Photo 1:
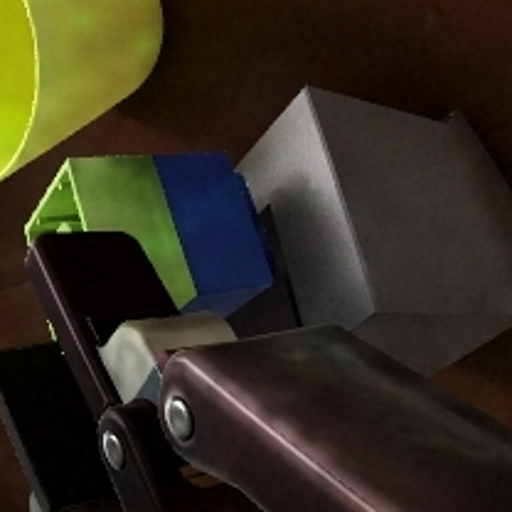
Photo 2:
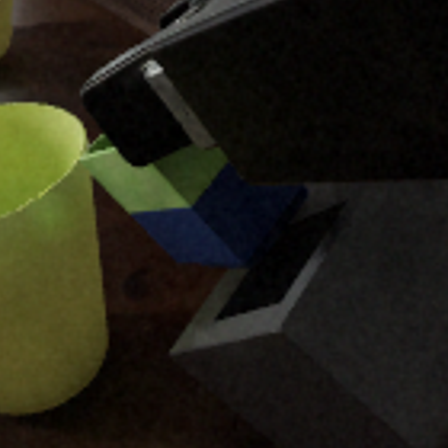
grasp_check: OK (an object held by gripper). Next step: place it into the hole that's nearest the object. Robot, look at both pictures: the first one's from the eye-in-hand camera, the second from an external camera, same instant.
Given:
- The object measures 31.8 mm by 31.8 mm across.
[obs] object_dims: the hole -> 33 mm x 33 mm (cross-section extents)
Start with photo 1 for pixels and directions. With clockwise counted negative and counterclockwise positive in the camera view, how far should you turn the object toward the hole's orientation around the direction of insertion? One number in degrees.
+5.4°
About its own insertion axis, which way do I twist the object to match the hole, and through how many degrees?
Counterclockwise, through 5.4 degrees.
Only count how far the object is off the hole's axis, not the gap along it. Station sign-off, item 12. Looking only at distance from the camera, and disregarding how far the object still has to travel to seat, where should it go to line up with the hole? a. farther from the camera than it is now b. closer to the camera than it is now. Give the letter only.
a
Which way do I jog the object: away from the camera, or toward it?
away
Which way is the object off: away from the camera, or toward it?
toward
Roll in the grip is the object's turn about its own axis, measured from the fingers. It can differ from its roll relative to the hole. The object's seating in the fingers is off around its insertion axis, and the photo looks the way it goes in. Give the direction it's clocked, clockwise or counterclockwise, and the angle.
clockwise, 19.4°
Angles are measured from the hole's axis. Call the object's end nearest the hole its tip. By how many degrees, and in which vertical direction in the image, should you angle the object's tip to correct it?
10.9° down
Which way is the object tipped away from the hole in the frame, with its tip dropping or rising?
rising
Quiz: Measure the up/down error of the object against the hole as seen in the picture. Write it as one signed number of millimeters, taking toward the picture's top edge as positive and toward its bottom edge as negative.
+12 mm
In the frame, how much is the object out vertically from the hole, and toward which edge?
12 mm, toward the top edge
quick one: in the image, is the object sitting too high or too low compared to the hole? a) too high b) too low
a
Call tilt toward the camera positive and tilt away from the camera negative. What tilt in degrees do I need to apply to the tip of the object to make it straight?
+4.0°
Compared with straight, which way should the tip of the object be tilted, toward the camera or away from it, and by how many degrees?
Toward the camera, 4.0°
